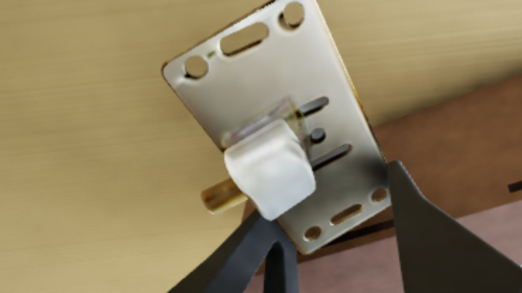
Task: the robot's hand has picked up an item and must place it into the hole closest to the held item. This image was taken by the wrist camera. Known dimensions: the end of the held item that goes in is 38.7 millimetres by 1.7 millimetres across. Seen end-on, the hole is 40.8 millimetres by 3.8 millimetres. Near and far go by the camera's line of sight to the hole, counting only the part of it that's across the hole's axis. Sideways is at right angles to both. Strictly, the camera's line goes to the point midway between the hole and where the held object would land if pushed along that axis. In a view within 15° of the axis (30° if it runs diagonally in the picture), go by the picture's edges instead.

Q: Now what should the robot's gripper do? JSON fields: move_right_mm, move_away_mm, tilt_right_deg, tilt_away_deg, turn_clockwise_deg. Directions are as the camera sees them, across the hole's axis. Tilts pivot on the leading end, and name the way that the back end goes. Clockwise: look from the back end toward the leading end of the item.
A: {"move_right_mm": -3.3, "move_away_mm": 8.1, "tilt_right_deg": -4, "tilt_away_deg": 0, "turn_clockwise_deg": 22}

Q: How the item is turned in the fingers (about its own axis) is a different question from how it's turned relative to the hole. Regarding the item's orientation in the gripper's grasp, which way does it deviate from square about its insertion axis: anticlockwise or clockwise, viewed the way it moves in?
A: Anticlockwise
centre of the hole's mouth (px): (346, 236)
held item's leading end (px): (352, 228)
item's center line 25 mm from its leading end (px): (322, 175)
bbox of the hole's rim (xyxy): [297, 217, 399, 255]
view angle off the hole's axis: 44.6°
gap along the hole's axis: 10 mm
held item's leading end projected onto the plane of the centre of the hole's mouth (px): (363, 244)
